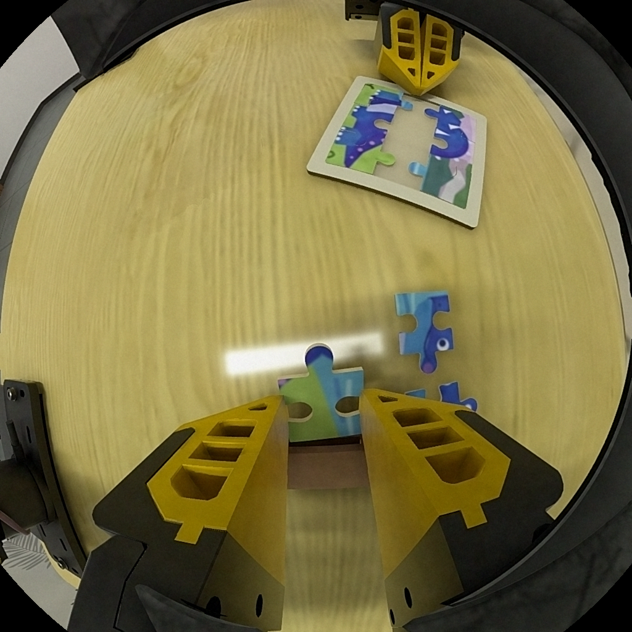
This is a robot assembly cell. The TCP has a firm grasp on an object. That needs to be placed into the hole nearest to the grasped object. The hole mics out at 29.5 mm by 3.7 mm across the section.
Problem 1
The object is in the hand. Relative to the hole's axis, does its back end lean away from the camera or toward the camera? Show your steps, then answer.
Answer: Leading end at (326, 436)
30 mm back along its center line: (320, 371)
If it were straight, that would be at (319, 376)
The difference has a component of 5.5 px away from the camera
At about 1.94 px/mm, that's 5.5 / 1.94 = 2.8 mm
Its back end leans asin(2.8 / 30) = 5° that way, so its leading end points toward the camera
So: Away
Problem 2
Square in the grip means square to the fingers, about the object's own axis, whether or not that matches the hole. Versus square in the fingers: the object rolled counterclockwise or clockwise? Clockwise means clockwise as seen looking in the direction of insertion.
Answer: Counterclockwise
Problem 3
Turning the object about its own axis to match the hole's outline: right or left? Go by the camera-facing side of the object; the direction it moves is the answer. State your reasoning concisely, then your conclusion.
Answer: Across its leading end, its midline runs from (289, 440) to (362, 431)
Matched to the hole, that would run from (290, 437) to (363, 434)
So it's rolled about 6° right
So: Left
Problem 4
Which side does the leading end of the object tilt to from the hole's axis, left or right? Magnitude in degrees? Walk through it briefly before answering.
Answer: Leading end at (326, 436)
30 mm back along its center line: (320, 371)
If it were straight, that would be at (319, 376)
The difference has a component of 1.1 px right
At about 3.17 px/mm, that's 1.1 / 3.17 = 0.3 mm
Its back end leans asin(0.3 / 30) = 1° that way, so its leading end points left
So: Left, 1 degree
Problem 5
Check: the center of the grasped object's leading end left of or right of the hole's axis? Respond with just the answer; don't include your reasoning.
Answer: Right
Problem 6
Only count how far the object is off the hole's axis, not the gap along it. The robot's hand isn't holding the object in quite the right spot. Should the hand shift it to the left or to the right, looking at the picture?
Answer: It should shift it to the left.
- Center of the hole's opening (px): (322, 442)
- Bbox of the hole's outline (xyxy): [284, 436, 361, 446]
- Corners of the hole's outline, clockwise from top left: (285, 439), (360, 436), (361, 443), (284, 446)
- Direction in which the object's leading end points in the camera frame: [0.09, 0.93, 0.35]
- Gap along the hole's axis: 3.3 mm
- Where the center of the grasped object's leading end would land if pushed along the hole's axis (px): (326, 441)
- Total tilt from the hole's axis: 5 degrees
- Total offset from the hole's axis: 1.7 mm
